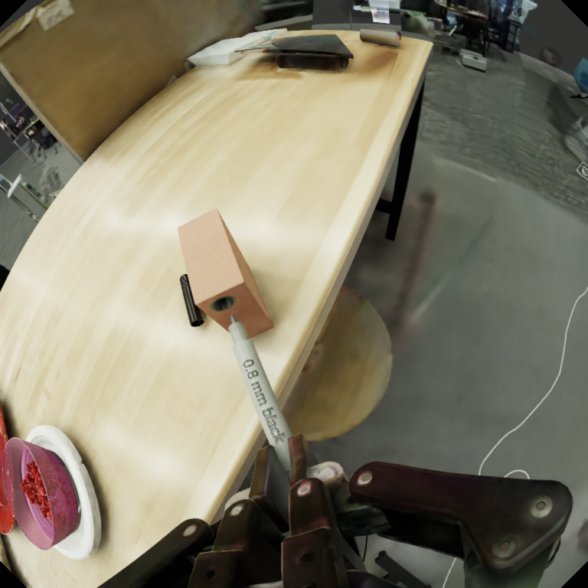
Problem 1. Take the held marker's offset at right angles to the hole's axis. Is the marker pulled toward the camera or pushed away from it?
pushed

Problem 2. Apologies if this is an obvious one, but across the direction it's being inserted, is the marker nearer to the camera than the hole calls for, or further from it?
further

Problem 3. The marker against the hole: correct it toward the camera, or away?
toward the camera

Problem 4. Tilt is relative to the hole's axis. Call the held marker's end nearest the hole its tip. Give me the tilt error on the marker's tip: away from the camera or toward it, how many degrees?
Away from the camera, 6°

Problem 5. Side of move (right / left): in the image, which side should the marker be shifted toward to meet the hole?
Left

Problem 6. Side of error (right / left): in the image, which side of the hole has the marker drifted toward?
Right
